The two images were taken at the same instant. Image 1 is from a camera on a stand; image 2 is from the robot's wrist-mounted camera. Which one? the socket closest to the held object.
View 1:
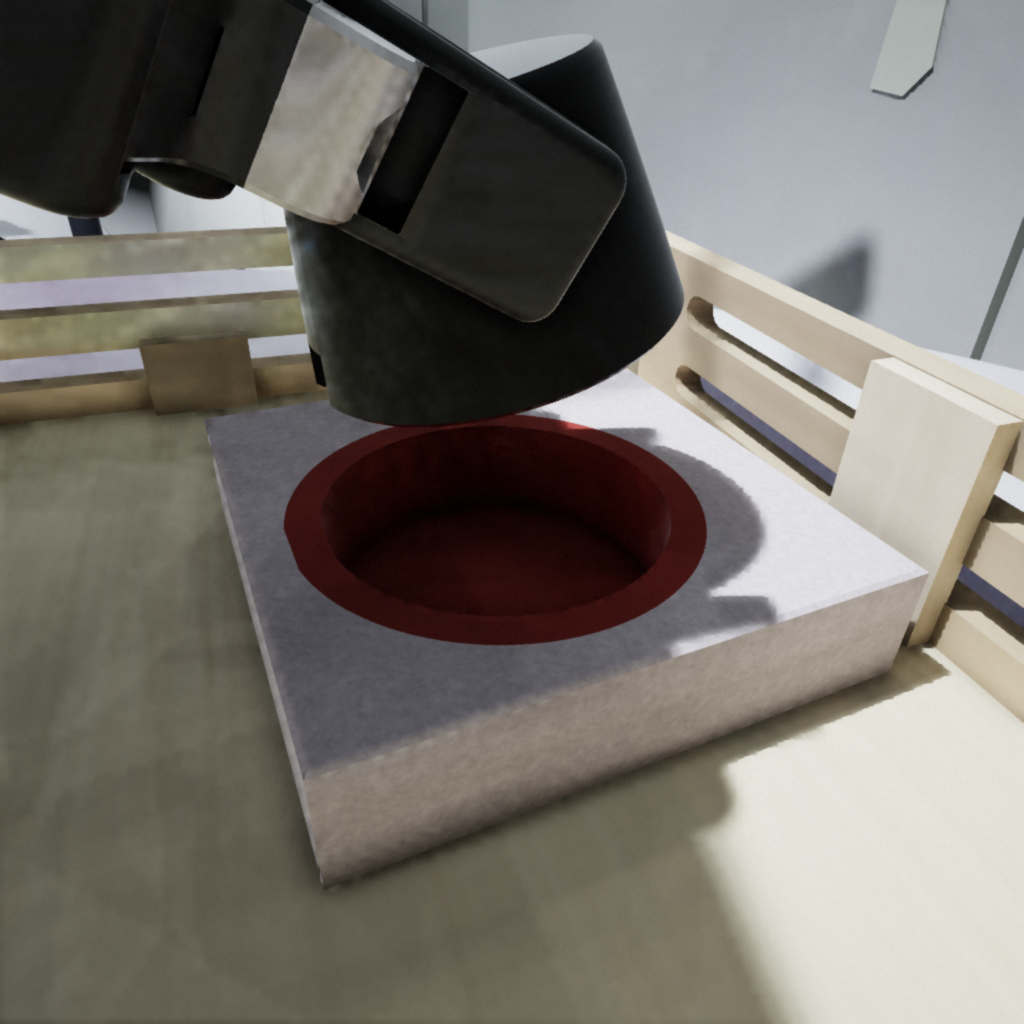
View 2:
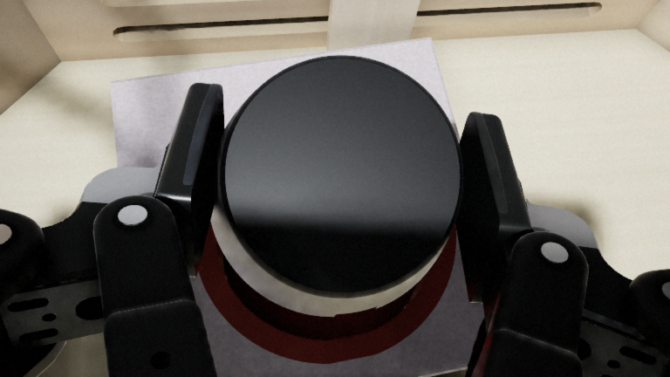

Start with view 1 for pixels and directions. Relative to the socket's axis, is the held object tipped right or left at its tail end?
left
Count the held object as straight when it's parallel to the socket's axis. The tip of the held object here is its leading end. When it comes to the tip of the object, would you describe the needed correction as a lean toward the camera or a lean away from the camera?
Toward
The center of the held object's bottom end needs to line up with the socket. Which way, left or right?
right
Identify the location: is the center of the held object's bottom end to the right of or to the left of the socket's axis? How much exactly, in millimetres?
left, 0.7 mm
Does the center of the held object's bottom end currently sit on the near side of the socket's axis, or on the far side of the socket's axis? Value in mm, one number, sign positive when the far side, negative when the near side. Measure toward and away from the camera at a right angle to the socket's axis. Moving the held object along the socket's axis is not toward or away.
-0.2
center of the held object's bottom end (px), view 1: [496, 330]
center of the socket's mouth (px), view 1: [497, 503]
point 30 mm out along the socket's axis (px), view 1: [500, 354]
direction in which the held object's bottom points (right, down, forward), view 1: [0.22, 0.78, 0.58]
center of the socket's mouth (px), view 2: [326, 228]
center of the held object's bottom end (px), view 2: [332, 191]
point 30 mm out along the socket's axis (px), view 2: [331, 194]
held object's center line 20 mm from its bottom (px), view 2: [337, 183]
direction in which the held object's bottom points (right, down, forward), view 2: [-0.06, 0.09, 0.99]
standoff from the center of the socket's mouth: 34.4 mm
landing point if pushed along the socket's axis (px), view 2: [326, 230]
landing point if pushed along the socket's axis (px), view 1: [493, 503]
